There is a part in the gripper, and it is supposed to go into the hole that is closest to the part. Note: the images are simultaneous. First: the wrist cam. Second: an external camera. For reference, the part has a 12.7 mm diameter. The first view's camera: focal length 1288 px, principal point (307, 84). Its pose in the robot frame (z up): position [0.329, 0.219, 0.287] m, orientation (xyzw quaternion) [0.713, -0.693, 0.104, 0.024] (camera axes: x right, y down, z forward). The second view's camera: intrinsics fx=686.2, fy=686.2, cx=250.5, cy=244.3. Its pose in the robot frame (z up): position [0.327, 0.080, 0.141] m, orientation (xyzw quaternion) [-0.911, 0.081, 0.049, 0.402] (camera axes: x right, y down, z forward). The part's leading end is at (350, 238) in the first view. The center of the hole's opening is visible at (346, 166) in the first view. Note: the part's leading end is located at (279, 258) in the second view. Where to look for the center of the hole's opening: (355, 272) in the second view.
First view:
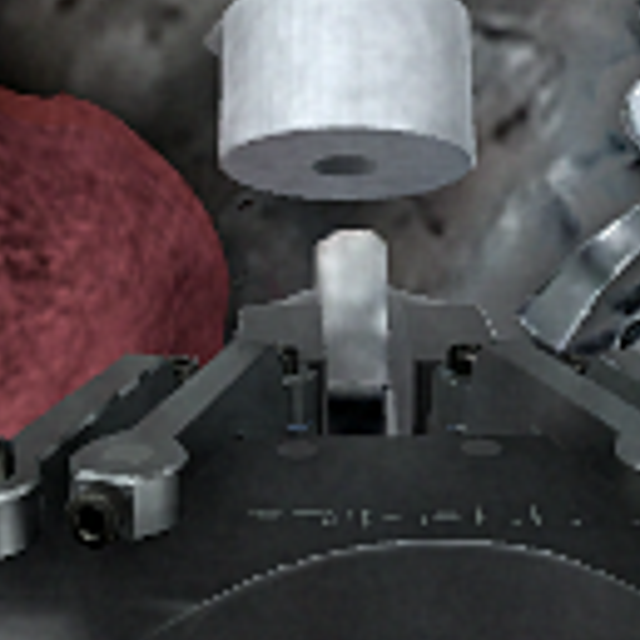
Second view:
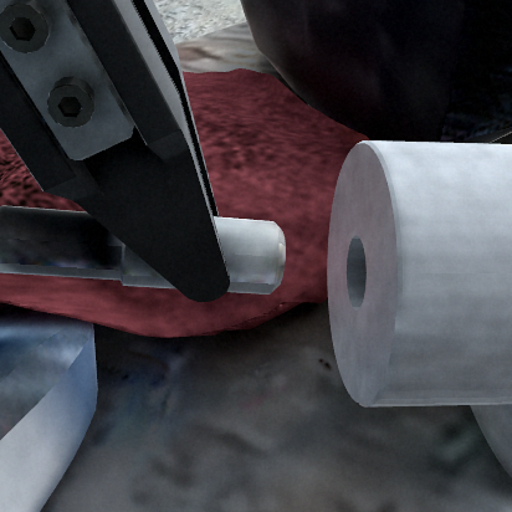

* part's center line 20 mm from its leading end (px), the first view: (353, 348)
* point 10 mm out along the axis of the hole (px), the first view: (347, 218)
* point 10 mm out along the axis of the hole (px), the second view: (301, 272)
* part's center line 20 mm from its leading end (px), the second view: (166, 250)
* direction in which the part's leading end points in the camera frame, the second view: [0.98, 0.07, 0.16]
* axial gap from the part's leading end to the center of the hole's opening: 14.5 mm
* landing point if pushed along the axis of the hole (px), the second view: (359, 259)
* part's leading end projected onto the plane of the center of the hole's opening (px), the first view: (350, 161)
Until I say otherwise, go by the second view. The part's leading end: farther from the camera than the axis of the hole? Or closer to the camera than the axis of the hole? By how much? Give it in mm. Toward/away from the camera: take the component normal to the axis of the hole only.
2.3 mm closer
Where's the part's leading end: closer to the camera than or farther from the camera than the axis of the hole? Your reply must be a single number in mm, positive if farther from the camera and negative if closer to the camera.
-2.3
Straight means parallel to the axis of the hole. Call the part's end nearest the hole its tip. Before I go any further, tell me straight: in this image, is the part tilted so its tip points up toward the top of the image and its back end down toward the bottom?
No
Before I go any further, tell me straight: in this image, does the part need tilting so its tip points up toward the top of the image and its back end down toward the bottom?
Yes
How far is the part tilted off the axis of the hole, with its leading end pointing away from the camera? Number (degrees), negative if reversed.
3
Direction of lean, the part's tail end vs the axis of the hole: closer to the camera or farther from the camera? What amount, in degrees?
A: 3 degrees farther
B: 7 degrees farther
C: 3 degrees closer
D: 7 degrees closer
C
